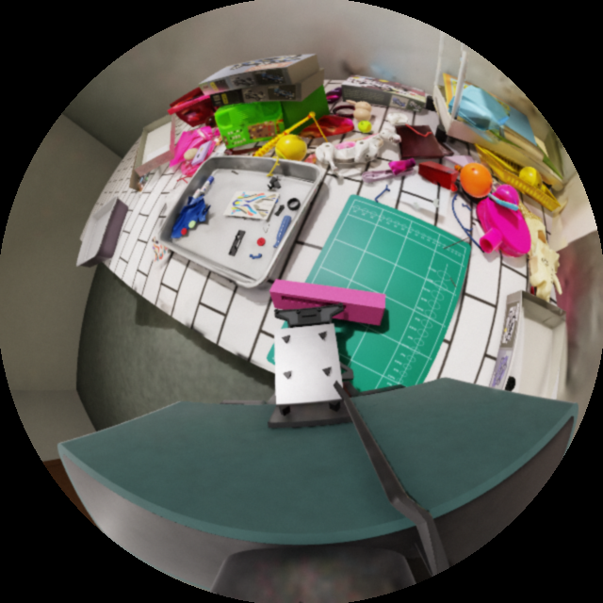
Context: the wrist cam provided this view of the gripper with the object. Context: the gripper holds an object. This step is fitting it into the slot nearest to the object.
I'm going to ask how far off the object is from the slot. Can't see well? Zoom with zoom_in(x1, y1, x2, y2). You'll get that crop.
zoom_in(250, 230, 380, 360)
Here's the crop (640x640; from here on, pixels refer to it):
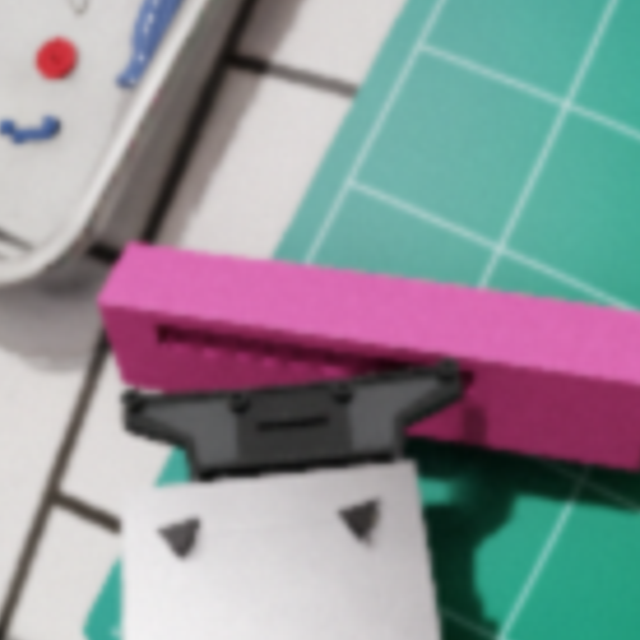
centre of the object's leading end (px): (289, 380)
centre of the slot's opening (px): (309, 358)
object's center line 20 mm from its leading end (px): (294, 450)
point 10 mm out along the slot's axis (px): (298, 389)
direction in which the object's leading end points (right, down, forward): [-0.04, -0.74, 0.67]
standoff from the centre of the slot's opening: 16 mm
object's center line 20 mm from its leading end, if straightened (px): (264, 448)
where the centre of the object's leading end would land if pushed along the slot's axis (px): (307, 331)

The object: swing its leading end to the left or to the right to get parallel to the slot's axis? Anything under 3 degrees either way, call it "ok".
right

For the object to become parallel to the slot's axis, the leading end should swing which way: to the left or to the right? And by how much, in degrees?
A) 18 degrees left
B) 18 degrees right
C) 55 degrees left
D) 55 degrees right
B

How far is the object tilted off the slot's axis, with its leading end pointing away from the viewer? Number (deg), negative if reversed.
5

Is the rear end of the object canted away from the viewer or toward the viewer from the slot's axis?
toward

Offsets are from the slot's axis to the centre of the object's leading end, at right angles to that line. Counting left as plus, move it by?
-3 mm

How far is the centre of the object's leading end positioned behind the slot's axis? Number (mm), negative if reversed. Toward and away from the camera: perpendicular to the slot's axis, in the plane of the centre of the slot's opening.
-9
